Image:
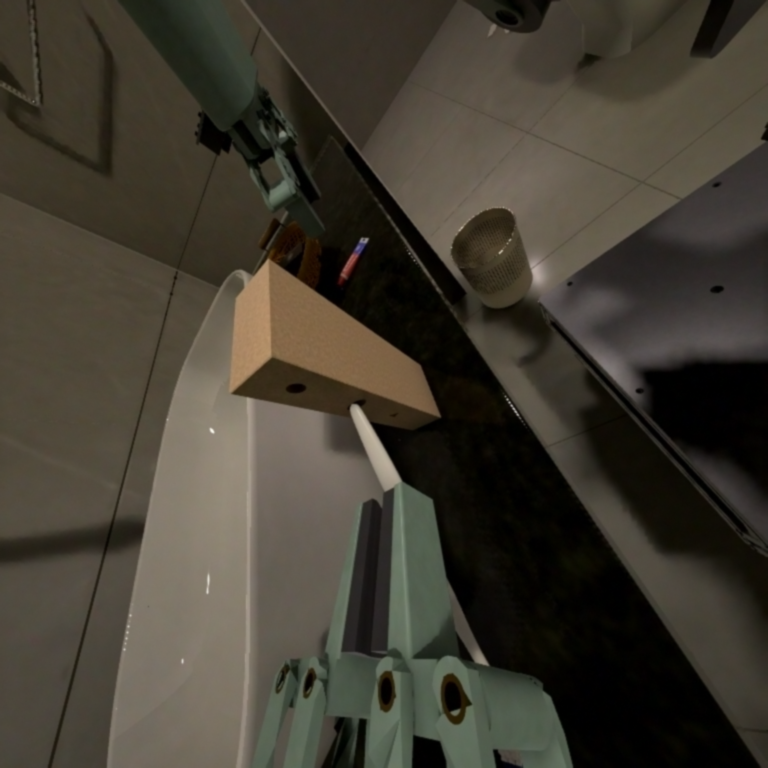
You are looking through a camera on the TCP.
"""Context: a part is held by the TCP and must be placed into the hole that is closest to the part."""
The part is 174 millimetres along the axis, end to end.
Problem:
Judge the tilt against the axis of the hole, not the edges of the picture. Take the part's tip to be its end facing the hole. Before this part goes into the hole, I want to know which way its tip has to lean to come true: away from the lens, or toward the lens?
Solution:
Away from the lens

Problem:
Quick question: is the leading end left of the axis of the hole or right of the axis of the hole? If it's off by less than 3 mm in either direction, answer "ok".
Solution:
ok

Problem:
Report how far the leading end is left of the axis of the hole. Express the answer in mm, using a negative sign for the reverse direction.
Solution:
+2

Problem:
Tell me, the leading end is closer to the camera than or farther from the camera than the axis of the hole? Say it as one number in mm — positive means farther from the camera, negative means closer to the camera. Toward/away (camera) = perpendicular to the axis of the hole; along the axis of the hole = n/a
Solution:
-4

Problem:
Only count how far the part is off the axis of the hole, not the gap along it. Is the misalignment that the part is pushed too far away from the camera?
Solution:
No

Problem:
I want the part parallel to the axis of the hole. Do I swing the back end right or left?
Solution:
left

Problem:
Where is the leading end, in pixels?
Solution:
[352, 404]

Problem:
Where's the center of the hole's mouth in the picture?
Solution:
[356, 405]

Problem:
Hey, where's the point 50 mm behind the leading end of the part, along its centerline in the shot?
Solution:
[394, 489]

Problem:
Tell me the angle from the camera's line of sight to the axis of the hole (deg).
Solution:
66°

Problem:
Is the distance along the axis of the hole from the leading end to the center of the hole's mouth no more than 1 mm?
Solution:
yes

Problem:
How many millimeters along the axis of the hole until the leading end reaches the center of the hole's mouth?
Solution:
1 mm

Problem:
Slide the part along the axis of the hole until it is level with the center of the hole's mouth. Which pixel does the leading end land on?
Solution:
[352, 402]
